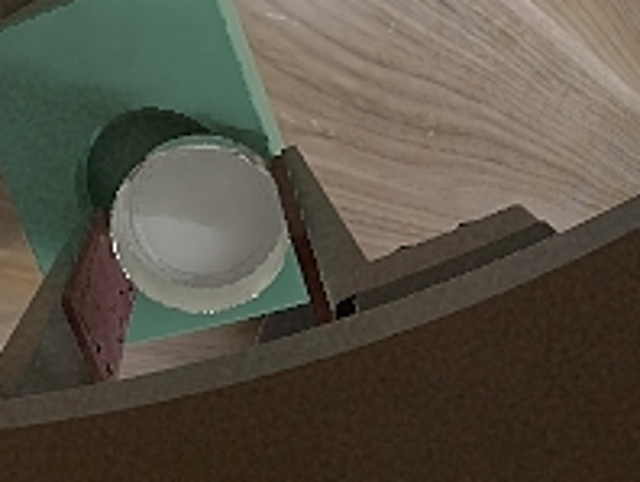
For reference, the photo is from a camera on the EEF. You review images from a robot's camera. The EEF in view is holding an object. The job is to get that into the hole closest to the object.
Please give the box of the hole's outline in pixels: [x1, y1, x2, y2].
[75, 108, 238, 268]
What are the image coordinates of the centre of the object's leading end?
[202, 213]
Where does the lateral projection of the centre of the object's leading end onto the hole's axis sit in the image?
[149, 196]
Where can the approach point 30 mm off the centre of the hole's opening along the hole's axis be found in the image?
[117, 231]
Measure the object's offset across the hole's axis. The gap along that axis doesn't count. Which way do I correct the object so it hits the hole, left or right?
left
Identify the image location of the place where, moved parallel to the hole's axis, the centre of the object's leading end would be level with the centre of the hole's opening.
[206, 207]
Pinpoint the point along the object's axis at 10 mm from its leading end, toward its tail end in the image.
[200, 226]
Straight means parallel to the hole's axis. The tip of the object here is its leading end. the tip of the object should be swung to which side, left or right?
right
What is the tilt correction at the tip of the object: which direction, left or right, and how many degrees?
Right, 8°
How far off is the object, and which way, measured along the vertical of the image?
3.3 mm toward the bottom
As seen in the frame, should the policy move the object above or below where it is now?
Above
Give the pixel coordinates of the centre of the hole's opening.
[154, 190]
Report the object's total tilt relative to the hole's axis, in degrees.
8
